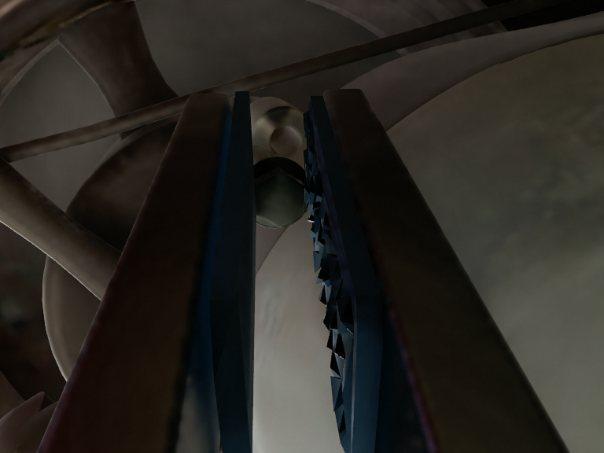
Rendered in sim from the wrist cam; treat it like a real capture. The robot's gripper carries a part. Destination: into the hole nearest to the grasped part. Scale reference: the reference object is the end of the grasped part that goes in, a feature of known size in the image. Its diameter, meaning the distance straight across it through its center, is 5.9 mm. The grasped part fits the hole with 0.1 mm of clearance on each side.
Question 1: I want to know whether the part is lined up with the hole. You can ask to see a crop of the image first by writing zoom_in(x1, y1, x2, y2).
zoom_in(160, 60, 330, 230)
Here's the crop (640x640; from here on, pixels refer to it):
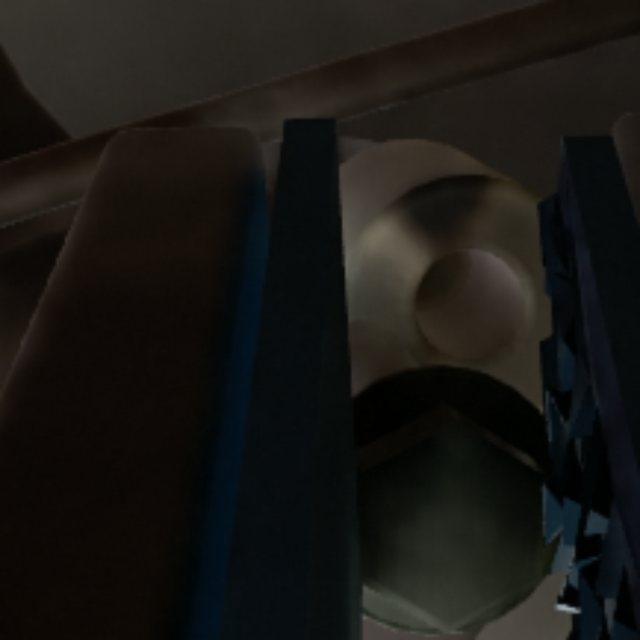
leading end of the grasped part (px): (357, 369)
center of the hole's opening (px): (471, 306)
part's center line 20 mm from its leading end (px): (398, 437)
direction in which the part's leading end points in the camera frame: [-0.17, -0.28, 0.95]

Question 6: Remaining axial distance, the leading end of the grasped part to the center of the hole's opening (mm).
Can't tell exactly when looking along the axis: about 0 to 9 mm. A look from the side would settle it.
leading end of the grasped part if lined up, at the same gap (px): (471, 306)
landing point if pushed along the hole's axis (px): (357, 369)

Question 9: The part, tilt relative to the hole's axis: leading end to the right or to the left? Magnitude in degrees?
0 degrees

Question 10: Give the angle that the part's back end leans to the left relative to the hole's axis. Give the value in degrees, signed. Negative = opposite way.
0

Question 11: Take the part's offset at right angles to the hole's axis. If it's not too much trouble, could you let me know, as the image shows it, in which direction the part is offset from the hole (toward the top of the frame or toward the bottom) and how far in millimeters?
Toward the bottom of the frame, 3.5 mm

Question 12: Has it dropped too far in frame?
Yes

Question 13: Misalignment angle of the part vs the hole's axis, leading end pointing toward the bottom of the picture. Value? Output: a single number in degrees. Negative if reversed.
0
